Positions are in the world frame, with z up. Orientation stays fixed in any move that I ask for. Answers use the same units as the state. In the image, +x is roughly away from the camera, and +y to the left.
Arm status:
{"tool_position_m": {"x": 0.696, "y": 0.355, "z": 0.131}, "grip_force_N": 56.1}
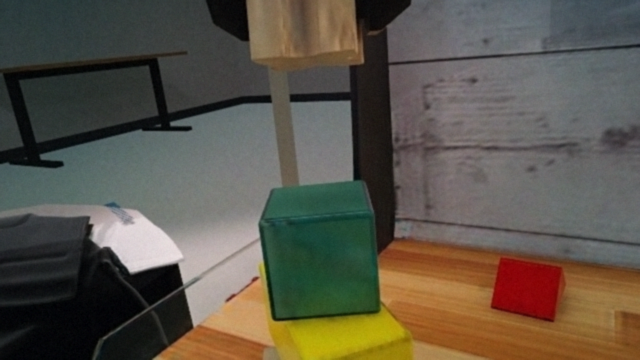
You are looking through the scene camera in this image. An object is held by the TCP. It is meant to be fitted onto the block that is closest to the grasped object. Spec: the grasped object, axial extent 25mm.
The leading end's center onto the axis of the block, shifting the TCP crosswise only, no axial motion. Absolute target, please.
{"x": 0.698, "y": 0.358, "z": 0.131}
